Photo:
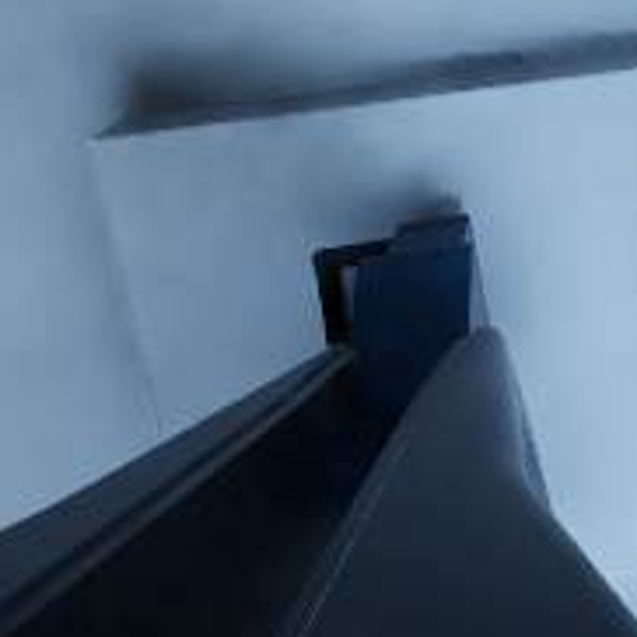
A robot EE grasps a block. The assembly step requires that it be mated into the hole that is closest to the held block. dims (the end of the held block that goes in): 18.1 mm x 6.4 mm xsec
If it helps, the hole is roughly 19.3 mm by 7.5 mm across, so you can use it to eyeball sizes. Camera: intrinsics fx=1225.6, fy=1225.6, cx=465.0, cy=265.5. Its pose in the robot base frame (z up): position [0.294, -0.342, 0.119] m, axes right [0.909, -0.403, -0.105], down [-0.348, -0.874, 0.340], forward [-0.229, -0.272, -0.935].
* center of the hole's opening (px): (393,359)
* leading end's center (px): (452,312)
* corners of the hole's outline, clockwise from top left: (336,267), (416,259), (448,446), (373,453)
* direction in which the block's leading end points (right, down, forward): [0.09, -0.41, 0.91]
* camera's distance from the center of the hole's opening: 11.6 cm
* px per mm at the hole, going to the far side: 9.6
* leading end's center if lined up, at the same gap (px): (388,374)
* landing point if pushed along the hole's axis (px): (456,298)
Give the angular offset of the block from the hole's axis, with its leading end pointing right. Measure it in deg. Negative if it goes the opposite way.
-2
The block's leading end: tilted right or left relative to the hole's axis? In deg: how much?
left, 2 deg
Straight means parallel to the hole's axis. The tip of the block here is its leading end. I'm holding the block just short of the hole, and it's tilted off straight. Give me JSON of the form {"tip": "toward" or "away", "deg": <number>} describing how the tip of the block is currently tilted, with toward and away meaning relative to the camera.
{"tip": "toward", "deg": 4}
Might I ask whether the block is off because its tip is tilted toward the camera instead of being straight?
Yes
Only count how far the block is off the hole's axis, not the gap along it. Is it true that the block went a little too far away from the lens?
No
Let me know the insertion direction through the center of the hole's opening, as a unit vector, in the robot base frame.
[0.00, 0.00, -1.00]
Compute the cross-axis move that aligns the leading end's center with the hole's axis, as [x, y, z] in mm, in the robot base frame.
[-8.1, -3.4, 0.0]
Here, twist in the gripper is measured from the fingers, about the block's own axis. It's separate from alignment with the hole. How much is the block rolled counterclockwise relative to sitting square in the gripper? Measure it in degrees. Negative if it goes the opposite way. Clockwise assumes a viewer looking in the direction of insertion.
0
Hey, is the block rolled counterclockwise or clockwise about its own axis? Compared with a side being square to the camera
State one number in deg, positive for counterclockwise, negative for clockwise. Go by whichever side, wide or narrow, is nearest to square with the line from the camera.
+22
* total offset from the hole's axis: 9 mm
